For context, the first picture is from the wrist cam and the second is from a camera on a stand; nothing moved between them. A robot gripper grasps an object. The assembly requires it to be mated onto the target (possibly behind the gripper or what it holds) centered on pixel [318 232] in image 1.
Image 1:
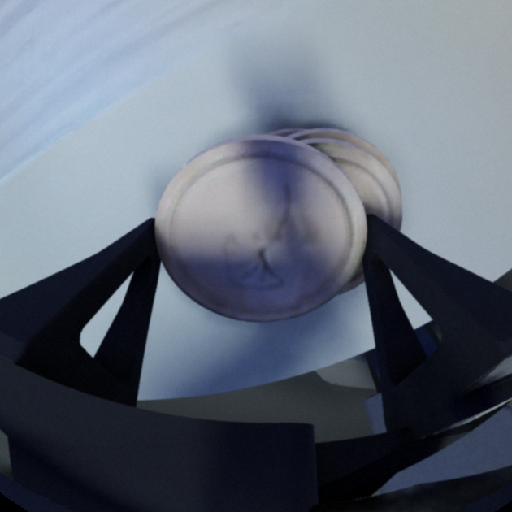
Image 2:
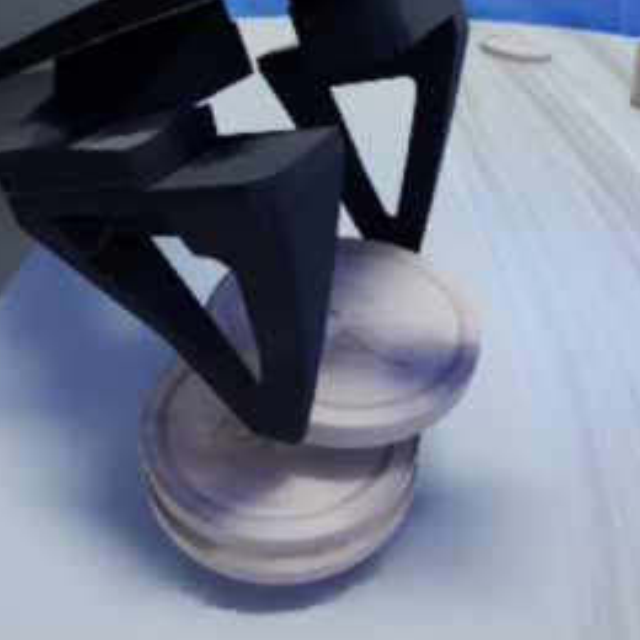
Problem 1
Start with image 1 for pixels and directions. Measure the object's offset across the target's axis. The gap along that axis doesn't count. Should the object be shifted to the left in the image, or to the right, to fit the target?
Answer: It should be shifted to the right.
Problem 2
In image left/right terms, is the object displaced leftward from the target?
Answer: Yes
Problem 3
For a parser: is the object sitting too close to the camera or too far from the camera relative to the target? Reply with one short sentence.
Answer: It is too close to the camera.
